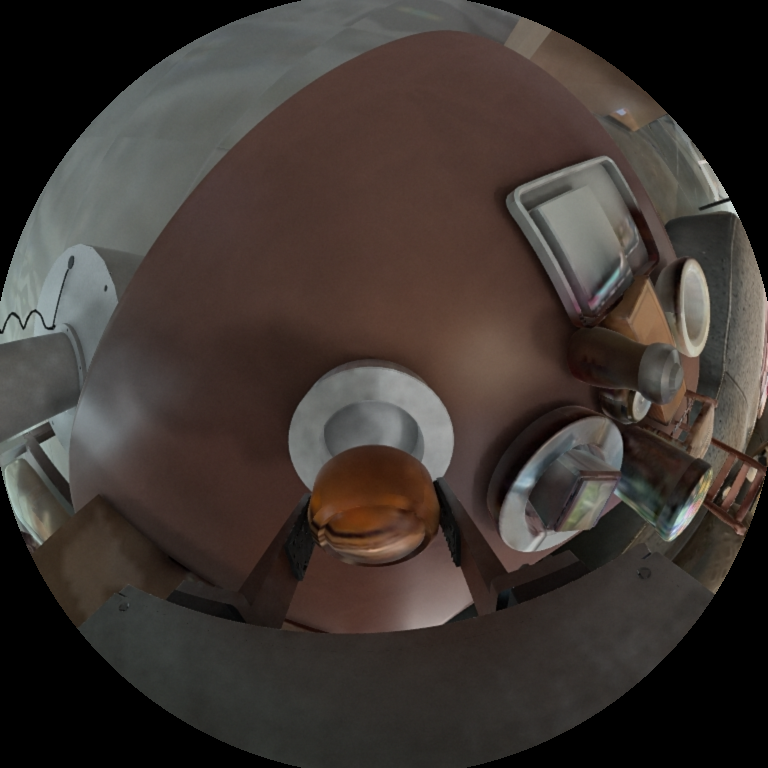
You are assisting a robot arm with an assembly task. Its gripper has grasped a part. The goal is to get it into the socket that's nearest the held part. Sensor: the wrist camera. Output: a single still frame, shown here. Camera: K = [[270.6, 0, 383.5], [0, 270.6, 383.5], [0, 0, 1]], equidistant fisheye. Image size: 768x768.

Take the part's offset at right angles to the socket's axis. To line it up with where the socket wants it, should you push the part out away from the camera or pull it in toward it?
Pull in

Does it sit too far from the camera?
Yes.

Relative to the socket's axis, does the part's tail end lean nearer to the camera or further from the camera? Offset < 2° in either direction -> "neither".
Further

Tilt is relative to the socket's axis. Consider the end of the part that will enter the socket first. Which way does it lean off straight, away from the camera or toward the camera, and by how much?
Toward the camera, 9°

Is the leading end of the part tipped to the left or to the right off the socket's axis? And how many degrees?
0°

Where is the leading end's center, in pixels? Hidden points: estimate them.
(373, 487)

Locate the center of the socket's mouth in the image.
(371, 451)

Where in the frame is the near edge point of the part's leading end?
(372, 443)

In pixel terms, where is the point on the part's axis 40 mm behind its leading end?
(375, 543)

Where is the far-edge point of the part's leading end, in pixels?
(374, 520)

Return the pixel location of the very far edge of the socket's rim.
(372, 493)

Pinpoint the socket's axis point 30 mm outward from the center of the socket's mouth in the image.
(372, 474)

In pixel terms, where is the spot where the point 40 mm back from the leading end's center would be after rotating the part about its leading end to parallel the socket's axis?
(375, 535)

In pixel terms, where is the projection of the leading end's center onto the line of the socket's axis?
(372, 476)

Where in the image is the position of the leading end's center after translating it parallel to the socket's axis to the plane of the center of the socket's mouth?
(372, 460)

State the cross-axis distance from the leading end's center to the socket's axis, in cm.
0.8 cm
